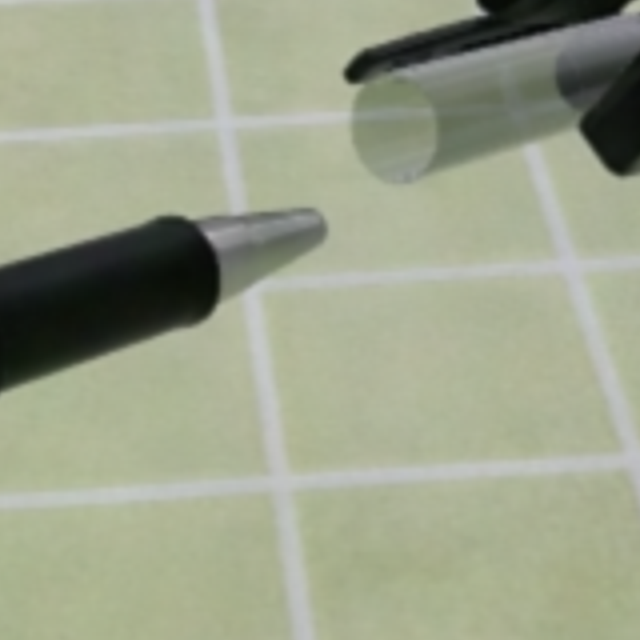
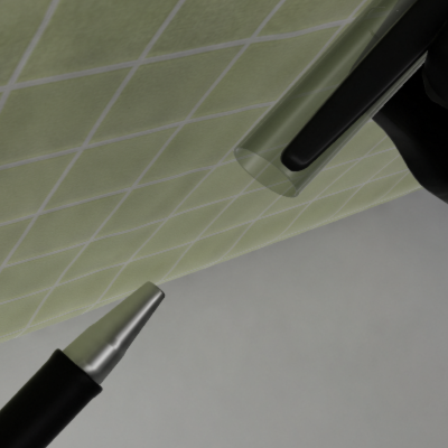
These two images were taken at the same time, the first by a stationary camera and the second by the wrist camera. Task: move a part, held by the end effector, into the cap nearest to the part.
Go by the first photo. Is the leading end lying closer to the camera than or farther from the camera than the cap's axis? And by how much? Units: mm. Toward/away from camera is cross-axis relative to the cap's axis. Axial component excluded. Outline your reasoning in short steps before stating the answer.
The first photo: leading end at [314, 226], cap at [393, 129]
The second photo: leading end at [157, 287], cap at [264, 172]
Let g be the gap along the axis, d the offset away from the first photo's camera, and s the offset downward in the first photo
s ≈ 5.8 mm
In the first photo it looks 7.9 mm out along the axis: 0.62 g + 0.78 d - 0.02 s = 7.9
In the second photo it looks 20.1 mm out along the axis: 0.96 g - 0.18 d + 0.22 s = 20.1
Solving: g = 18.7 mm, d = -4.6 mm
Final answer: closer, 4.6 mm
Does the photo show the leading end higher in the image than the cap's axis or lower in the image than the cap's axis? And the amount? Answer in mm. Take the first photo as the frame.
lower, 5.8 mm
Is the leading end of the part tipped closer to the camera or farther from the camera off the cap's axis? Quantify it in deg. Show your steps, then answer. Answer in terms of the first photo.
Leading end at [314, 226]
20 mm back along its center line: [136, 284]
If it were straight, that would be at [137, 283]
The difference has a component of 1.7 px farther from the camera
At about 9.41 px/mm, that's 1.7 / 9.41 = 0.2 mm
Its back end leans asin(0.2 / 20) = 1° that way, so its leading end points closer to the camera
Final answer: closer, 1 degree
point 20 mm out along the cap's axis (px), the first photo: [241, 172]
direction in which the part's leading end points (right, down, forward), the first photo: [0.73, -0.29, 0.62]
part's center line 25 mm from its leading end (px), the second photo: [33, 417]
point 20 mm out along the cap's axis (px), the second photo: [155, 289]
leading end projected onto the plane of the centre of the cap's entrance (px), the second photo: [253, 185]
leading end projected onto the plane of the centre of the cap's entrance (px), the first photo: [454, 182]
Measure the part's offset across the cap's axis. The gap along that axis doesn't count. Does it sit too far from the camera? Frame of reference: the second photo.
Yes.
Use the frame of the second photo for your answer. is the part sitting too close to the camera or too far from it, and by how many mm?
too far from the camera, 7.5 mm
